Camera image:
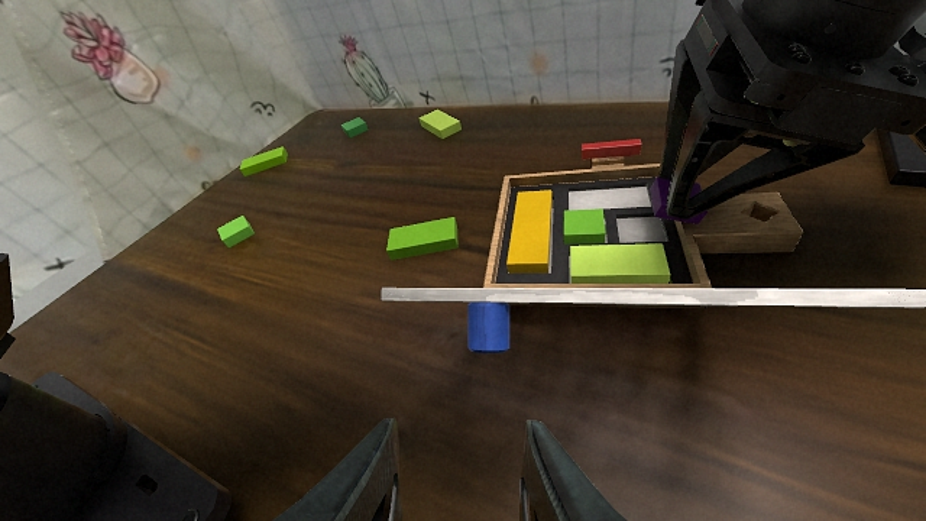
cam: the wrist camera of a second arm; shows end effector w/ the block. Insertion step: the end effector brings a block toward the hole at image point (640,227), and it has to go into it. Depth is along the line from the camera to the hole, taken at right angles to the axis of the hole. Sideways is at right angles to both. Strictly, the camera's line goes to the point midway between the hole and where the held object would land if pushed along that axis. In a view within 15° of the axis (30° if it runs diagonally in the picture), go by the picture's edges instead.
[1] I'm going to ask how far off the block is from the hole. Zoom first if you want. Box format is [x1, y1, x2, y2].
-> [590, 120, 790, 320]
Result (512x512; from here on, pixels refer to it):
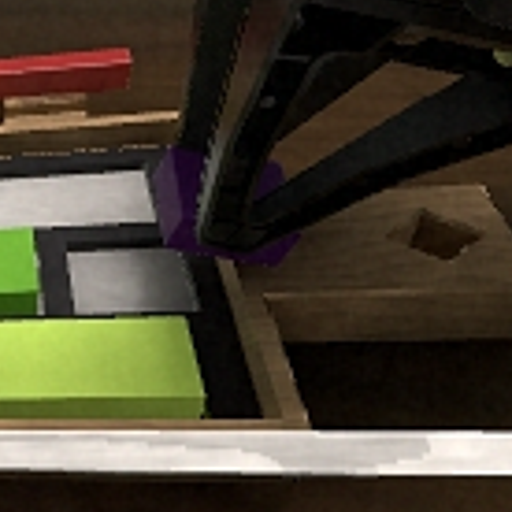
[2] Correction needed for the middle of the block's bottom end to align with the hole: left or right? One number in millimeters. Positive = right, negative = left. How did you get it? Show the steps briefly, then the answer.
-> Leading end at [212, 220], hole at [129, 274]
Gap along the axis ≈ 15.8 mm
Pushed straight in, it lands at [201, 268]
Its miss has a component of 70.3 px right
Scale that way ≈ 4.18 px/mm
Offset = 70.3 / 4.18 = 16.8 mm
=> -16.8
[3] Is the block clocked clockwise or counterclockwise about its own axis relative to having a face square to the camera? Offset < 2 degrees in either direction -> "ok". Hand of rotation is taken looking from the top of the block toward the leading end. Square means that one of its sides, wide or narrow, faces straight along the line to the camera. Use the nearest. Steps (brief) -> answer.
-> Across its leading end, its midline runs from [157, 211] to [267, 229]
Square to the camera, that would run from [160, 195] to [265, 246]
So it's rolled about 28° counterclockwise
=> counterclockwise
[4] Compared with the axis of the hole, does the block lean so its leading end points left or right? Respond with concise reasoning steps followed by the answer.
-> Leading end at [212, 220]
10 mm back along its center line: [232, 191]
If it were straight, that would be at [219, 188]
The difference has a component of 13.4 px right
At about 4.64 px/mm, that's 13.4 / 4.64 = 2.9 mm
Its top leans asin(2.9 / 10) = 17° that way, so its leading end points left
=> left
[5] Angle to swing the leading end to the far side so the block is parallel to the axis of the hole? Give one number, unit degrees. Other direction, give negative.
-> -2
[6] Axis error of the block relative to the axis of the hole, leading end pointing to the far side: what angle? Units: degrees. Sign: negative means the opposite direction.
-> 2
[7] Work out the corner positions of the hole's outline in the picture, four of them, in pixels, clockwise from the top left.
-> [64, 242], [181, 236], [201, 310], [75, 314]
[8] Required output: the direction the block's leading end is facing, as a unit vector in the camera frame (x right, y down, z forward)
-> [-0.04, 0.60, 0.80]
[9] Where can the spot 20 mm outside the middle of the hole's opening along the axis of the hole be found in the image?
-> [138, 215]
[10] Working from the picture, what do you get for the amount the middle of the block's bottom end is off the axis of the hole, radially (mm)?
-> 17.7
